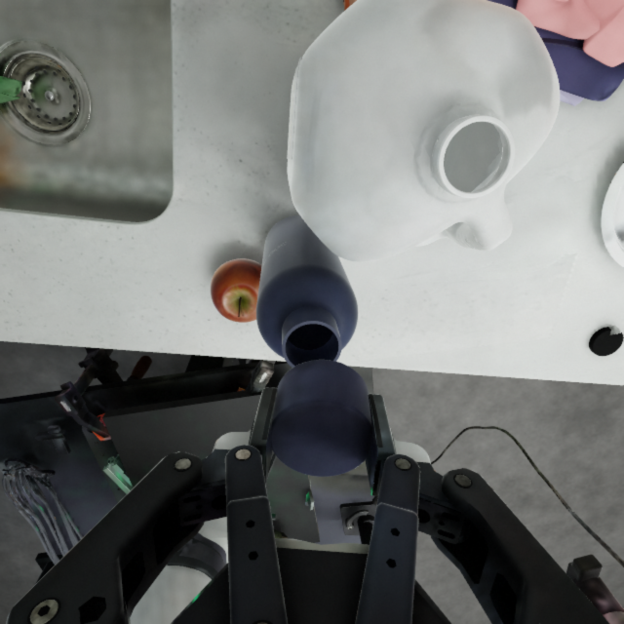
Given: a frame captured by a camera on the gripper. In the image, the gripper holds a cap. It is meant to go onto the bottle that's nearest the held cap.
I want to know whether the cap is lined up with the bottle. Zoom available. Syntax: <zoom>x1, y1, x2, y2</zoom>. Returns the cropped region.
<zoom>200, 240, 450, 490</zoom>
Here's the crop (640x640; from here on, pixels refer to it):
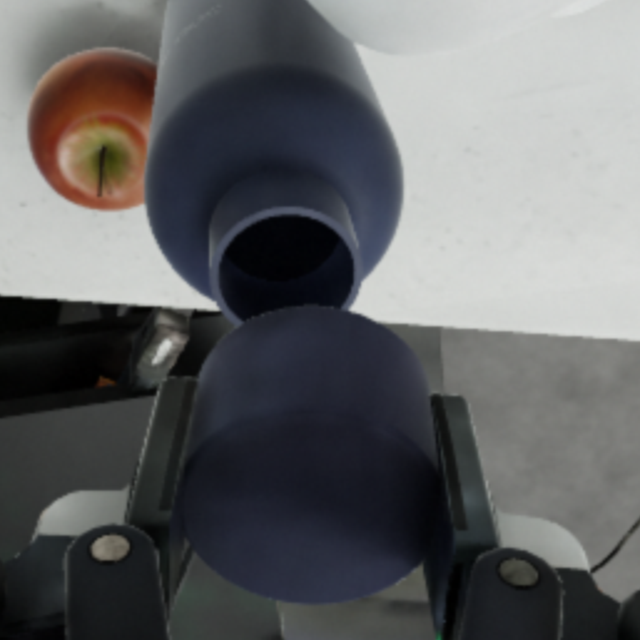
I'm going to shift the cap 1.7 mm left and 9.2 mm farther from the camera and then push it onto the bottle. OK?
No. Swing the cap's rear end 7° right and 2° closer to the camera, pivoting on its leading end. Then make that move, and guide it straight on.
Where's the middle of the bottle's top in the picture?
(286, 275)
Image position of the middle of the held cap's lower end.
(313, 400)
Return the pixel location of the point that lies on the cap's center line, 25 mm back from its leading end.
(310, 503)
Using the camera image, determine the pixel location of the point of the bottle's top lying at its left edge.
(209, 287)
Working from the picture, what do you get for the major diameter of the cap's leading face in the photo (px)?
236 px
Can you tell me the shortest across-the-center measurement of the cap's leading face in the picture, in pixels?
184 px
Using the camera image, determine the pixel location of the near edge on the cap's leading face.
(298, 303)
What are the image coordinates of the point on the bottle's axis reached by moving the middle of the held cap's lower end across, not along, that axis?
(309, 442)
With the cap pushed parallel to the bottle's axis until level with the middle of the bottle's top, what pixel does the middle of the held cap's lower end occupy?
(288, 240)
